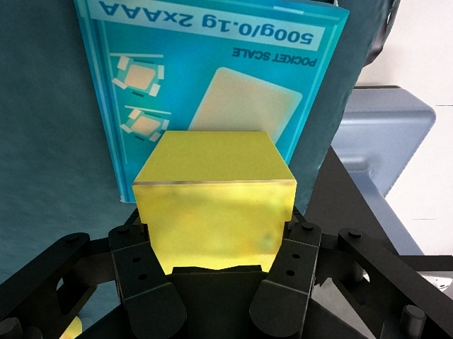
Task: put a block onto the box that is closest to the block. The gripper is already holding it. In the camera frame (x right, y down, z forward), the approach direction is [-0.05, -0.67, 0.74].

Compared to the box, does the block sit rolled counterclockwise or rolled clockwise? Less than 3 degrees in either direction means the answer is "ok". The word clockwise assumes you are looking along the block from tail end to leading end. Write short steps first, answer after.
Across its leading end, its midline runs from (169, 174) to (262, 173)
Matched to the box, that would run from (169, 170) to (262, 178)
So it's rolled about 6° counterclockwise
Answer: Counterclockwise

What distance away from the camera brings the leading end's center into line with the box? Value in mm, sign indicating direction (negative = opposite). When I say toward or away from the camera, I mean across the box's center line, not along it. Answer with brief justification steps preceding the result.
Leading end at (216, 174), box at (205, 132)
Gap along the axis ≈ 10.7 mm
Pushed straight on, it lands at (216, 165)
Its miss has a component of 32.5 px away from the camera
Scale that way ≈ 1.07 px/mm
Offset = 32.5 / 1.07 = 30.4 mm
Answer: -30.4

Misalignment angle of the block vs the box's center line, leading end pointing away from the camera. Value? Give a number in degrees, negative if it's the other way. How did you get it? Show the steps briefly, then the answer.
If it were straight, the block would be seen about 43° from end-on
It's seen about 28° from end-on
Its tail end leans 43 - 28 = 15° toward the camera, so its leading end points away from the camera
Answer: +15

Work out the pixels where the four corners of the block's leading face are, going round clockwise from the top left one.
(164, 130), (266, 130), (259, 210), (173, 212)

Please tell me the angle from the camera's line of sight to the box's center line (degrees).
33 degrees

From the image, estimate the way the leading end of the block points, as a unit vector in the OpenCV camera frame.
[-0.04, -0.46, 0.89]
